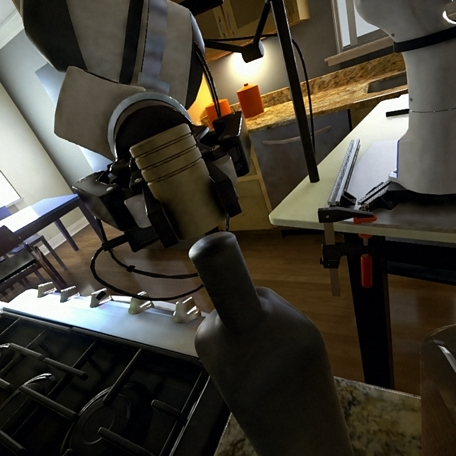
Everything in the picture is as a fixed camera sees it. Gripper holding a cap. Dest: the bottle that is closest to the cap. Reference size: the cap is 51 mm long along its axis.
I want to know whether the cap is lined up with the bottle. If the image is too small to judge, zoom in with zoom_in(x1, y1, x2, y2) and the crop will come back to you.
zoom_in(90, 90, 310, 310)
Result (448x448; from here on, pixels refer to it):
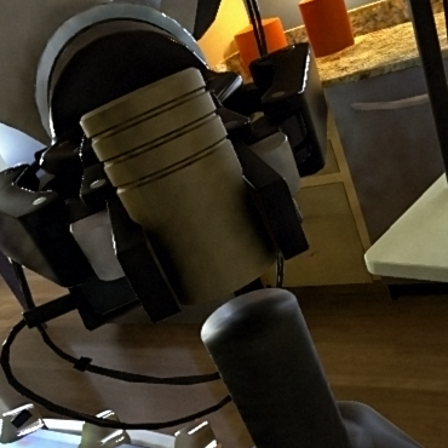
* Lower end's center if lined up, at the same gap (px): (229, 274)
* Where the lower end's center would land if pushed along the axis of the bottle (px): (246, 319)
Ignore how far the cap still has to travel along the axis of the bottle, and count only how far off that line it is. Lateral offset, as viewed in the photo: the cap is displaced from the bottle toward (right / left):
Left
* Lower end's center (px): (227, 275)
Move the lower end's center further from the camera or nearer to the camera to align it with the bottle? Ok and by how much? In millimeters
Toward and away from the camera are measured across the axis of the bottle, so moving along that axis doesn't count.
Further, 0.5 mm
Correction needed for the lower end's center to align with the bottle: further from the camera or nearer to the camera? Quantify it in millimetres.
Further, 0.5 mm
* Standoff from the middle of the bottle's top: 14.7 mm
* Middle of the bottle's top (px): (248, 317)
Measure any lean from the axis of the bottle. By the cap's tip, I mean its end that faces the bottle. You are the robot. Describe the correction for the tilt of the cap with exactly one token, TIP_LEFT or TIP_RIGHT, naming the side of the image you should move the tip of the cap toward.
TIP_LEFT
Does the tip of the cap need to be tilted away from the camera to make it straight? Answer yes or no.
yes
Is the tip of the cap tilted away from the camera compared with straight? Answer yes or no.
no
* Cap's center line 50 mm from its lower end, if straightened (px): (146, 95)
